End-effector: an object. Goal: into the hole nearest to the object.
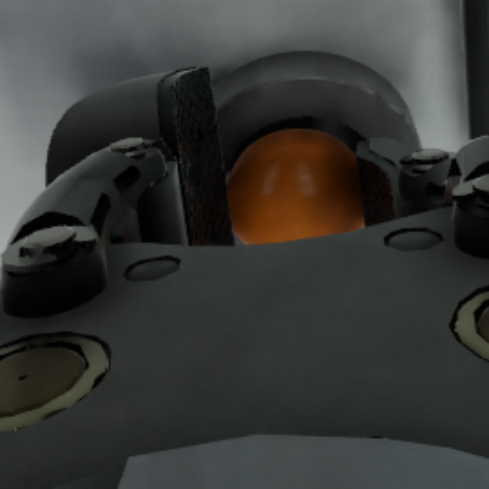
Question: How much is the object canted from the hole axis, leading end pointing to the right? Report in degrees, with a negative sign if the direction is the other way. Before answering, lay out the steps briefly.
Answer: Leading end at [296, 184]
10 mm back along its center line: [299, 216]
If it were straight, that would be at [299, 217]
The difference has a component of 0.3 px to the right
At about 4.97 px/mm, that's 0.3 / 4.97 = 0.1 mm
Its back end leans asin(0.1 / 10) = 1° that way, so its leading end points to the left
=> -1
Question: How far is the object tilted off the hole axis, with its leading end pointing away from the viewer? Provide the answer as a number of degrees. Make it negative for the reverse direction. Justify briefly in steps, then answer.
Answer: If it were straight, the object would be seen about 40° from end-on
It's seen about 39° from end-on
Its back end leans 40 - 39 = 1° toward the viewer, so its leading end points away from the viewer
=> 1
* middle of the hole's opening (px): [304, 181]
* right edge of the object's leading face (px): [365, 178]
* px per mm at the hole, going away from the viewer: 3.7
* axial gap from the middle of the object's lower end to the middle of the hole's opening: 2.5 mm
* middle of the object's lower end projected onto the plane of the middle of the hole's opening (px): [296, 176]
